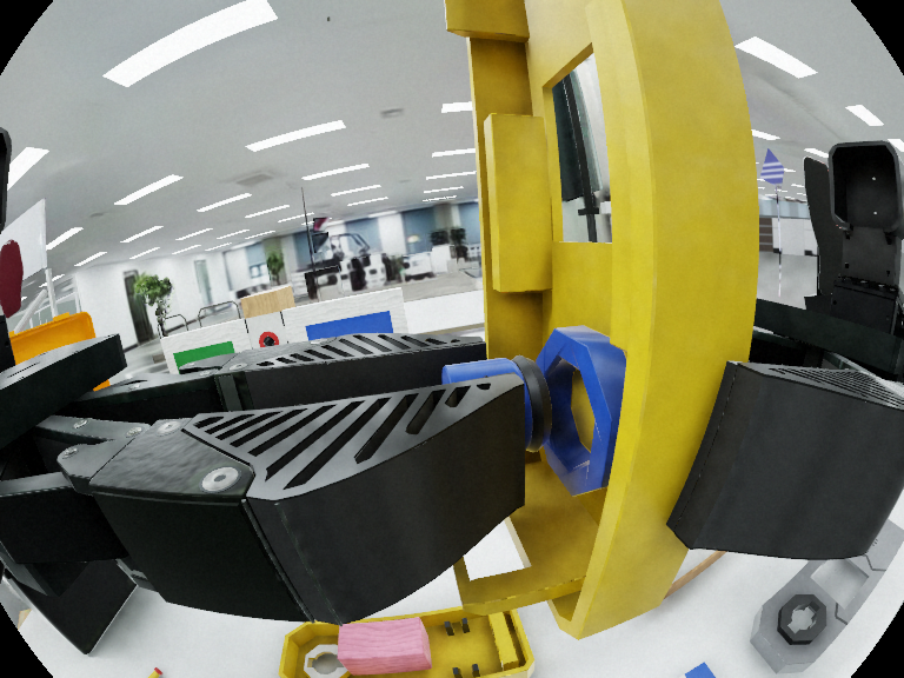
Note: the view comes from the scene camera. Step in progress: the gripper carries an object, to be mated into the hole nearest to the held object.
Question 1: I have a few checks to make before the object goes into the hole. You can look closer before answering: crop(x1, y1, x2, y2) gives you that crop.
crop(400, 250, 660, 510)
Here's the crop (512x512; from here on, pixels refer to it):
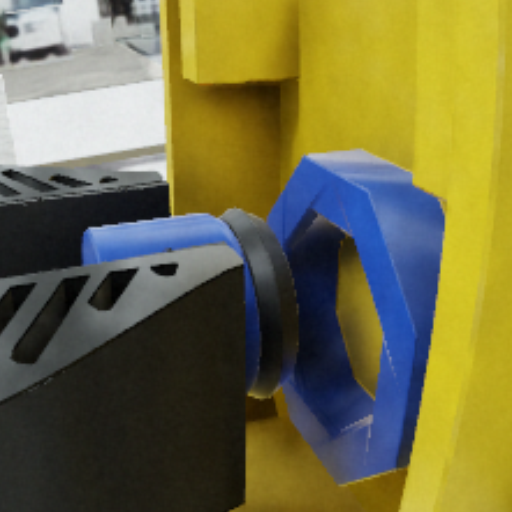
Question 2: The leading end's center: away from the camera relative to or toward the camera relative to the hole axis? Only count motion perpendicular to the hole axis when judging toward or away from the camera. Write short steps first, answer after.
Leading end at [266, 300], hole at [323, 325]
Gap along the axis ≈ 5.5 mm
Pushed straight in, it lands at [309, 293]
Its miss has a component of 9.4 px away from the camera
Scale that way ≈ 3.55 px/mm
Offset = 9.4 / 3.55 = 2.6 mm
So: Away
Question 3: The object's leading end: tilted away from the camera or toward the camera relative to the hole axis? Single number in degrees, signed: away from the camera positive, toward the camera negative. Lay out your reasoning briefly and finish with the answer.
Leading end at [266, 300]
10 mm back along its center line: [182, 315]
If it were straight, that would be at [182, 313]
The difference has a component of 0.4 px away from the camera
At about 2.14 px/mm, that's 0.4 / 2.14 = 0.2 mm
Its tail end leans asin(0.2 / 10) = 1° that way, so its leading end points toward the camera
So: -1
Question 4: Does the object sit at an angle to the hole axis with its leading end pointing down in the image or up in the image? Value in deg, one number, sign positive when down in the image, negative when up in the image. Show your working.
Leading end at [266, 300]
10 mm back along its center line: [182, 315]
If it were straight, that would be at [182, 313]
The difference has a component of 2.0 px down in the image
At about 8.94 px/mm, that's 2.0 / 8.94 = 0.2 mm
Its tail end leans asin(0.2 / 10) = 1° that way, so its leading end points up in the image
So: -1
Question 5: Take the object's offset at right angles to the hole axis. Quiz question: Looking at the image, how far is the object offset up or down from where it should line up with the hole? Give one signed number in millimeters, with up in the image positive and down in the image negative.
+4.0 mm
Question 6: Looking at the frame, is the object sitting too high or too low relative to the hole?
Too high
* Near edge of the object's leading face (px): [299, 292]
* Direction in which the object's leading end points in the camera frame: [0.98, -0.12, 0.13]
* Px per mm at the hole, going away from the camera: 3.7
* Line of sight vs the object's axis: 71°
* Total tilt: 2°
